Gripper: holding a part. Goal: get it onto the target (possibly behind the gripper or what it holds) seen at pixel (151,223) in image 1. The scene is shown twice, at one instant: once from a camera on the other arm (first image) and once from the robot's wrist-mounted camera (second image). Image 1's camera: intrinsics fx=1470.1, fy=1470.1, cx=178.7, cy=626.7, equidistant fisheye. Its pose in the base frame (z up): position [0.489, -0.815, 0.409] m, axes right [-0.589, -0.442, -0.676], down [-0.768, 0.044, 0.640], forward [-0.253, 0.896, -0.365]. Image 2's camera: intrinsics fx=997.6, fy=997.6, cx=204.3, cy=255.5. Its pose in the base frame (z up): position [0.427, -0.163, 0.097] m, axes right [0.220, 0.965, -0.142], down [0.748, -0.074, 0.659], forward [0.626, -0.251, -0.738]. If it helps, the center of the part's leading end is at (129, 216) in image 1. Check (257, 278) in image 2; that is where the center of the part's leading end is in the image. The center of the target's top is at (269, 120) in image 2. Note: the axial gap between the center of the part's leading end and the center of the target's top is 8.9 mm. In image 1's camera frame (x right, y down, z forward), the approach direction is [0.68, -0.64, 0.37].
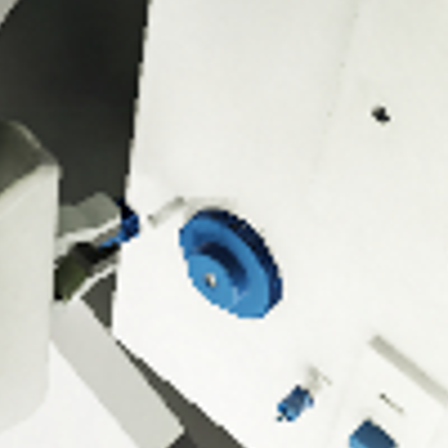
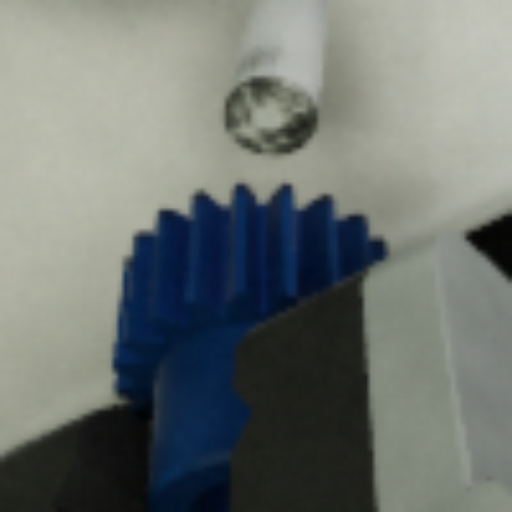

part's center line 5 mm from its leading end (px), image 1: (121, 221)
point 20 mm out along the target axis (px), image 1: (123, 244)
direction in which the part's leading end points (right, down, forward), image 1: [0.78, -0.53, 0.33]
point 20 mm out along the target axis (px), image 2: (241, 287)
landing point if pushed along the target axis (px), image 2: (268, 209)
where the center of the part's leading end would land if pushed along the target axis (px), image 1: (142, 207)

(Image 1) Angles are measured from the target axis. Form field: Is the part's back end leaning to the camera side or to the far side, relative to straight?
The back end leans 4° to the far side.

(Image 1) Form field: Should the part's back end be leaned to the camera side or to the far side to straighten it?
The back end should be leaned 4° to the camera side.

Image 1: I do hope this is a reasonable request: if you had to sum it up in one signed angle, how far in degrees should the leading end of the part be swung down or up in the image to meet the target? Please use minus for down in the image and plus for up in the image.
+8°

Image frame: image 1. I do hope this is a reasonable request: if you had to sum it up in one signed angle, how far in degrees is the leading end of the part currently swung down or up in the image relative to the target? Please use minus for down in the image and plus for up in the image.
-8°

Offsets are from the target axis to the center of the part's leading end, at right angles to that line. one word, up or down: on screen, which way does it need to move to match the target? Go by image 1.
down

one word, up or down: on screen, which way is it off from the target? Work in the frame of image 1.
up

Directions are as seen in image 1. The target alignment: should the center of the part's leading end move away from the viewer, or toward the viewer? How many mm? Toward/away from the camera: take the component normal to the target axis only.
2.0 mm away

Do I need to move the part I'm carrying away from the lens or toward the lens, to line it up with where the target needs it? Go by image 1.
I need to move it away from the lens.
